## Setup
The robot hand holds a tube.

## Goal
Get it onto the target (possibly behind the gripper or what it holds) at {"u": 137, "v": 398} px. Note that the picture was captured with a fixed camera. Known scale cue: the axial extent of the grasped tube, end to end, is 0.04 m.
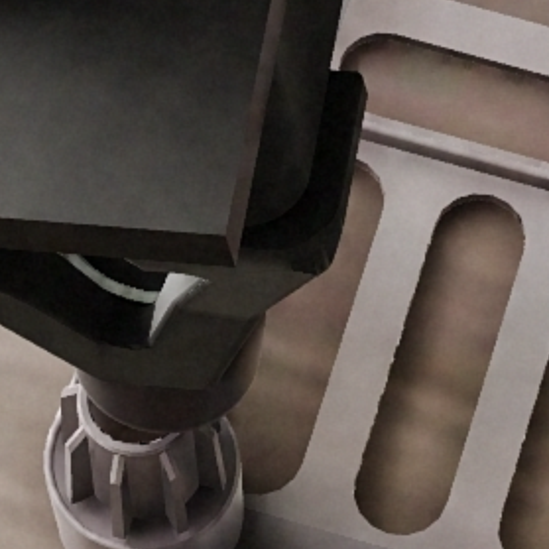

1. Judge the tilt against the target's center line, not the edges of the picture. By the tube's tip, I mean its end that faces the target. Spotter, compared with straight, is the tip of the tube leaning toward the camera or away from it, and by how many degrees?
Toward the camera, 4°
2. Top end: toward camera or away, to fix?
toward
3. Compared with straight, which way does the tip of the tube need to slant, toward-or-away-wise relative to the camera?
Away from the camera
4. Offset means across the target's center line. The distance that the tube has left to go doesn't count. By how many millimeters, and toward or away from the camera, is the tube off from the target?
5.0 mm away from the camera.
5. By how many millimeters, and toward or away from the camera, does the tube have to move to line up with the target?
5.0 mm toward the camera.
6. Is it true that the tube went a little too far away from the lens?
Yes
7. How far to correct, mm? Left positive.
3.7 mm
